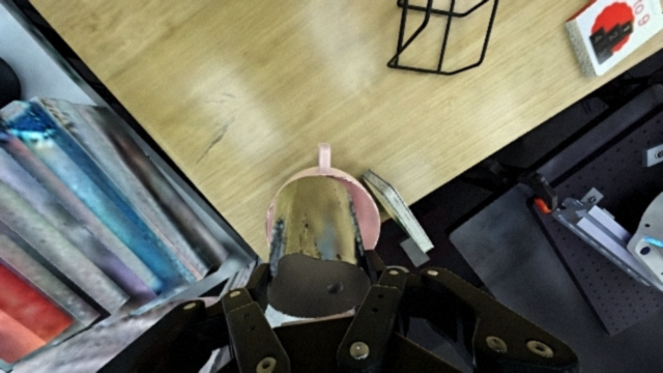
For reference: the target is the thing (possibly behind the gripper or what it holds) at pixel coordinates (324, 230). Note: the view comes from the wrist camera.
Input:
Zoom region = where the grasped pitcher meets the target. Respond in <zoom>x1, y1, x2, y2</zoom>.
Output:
<zoom>170, 60, 440, 330</zoom>
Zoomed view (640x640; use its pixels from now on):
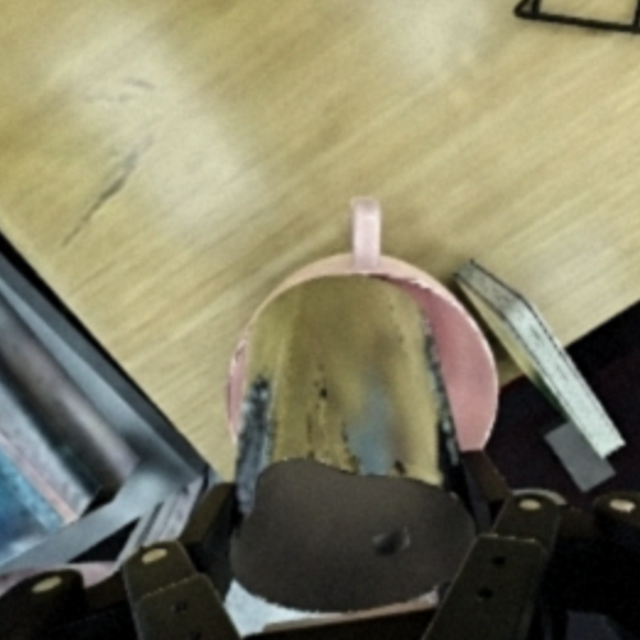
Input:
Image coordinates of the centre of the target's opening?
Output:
(364, 404)
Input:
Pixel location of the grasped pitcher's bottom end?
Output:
(343, 354)
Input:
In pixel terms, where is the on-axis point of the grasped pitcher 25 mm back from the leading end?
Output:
(345, 398)
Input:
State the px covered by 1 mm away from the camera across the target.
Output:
2.0
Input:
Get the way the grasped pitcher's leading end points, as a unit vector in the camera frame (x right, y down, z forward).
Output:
[-0.11, -0.56, 0.82]
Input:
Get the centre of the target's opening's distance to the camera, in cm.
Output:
23.2 cm
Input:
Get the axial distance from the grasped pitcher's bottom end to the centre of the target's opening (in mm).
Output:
15
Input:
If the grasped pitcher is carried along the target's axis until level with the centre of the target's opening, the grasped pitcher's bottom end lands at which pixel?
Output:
(342, 341)
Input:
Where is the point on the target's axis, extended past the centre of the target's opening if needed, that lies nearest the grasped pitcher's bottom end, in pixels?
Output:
(366, 420)
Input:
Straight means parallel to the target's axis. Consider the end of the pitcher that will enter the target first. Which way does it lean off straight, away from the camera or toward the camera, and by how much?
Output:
Toward the camera, 18.7°
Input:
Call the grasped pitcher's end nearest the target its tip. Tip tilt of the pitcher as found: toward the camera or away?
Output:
As found, the tip is tilted 18.7° toward the camera.
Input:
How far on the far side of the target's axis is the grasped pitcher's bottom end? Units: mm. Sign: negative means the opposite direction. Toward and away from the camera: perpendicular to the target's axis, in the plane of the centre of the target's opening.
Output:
-31
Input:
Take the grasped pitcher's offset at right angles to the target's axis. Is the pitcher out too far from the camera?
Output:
No
